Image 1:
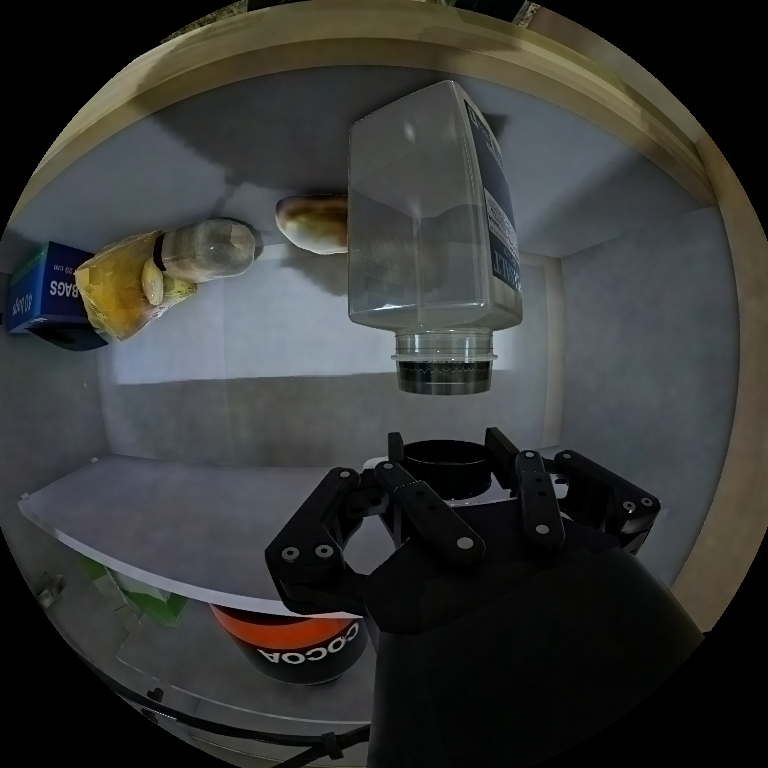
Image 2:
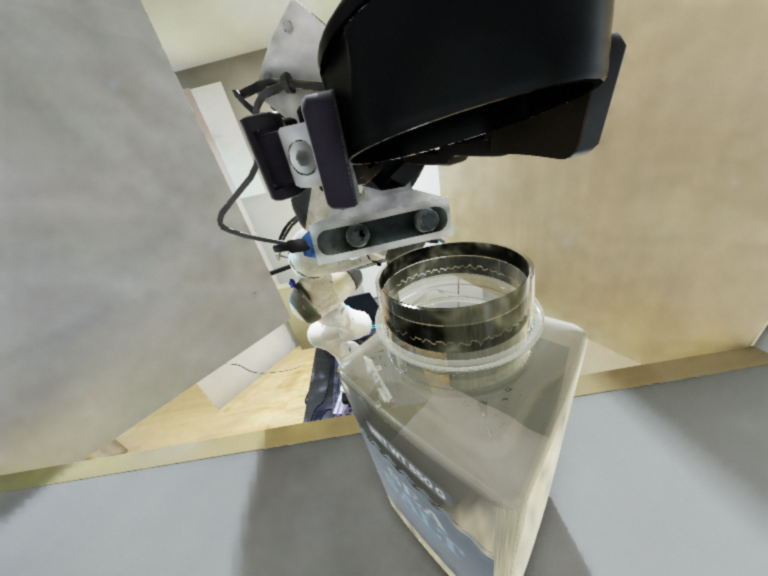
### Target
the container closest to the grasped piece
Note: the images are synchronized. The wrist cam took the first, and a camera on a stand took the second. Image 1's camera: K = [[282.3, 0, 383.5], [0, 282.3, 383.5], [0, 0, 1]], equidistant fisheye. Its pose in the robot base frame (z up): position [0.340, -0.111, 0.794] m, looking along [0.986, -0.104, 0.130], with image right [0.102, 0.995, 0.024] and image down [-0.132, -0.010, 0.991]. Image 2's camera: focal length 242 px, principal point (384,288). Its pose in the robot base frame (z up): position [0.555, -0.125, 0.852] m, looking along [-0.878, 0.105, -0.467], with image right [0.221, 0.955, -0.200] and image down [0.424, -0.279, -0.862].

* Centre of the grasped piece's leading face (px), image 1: (446,450)
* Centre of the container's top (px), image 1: (444,387)
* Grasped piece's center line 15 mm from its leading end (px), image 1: (445,474)
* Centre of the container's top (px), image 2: (447,267)
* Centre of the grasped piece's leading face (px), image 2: (453,134)
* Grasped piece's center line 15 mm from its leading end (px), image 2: (445,56)
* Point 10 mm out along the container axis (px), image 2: (445,238)
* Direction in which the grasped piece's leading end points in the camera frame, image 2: [0.24, 0.89, 0.38]
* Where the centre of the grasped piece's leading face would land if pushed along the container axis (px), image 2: (461,270)
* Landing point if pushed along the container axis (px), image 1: (448,386)

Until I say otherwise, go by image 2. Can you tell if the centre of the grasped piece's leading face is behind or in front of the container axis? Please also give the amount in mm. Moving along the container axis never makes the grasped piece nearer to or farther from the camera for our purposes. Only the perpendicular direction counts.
In front, 2.7 mm

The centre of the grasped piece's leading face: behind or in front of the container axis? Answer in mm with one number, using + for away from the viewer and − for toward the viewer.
-2.7

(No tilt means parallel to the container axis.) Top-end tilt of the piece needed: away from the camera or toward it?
The top end needs tilting 4.6° toward the camera.

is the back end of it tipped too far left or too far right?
left

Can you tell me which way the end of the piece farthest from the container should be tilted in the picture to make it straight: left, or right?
Right
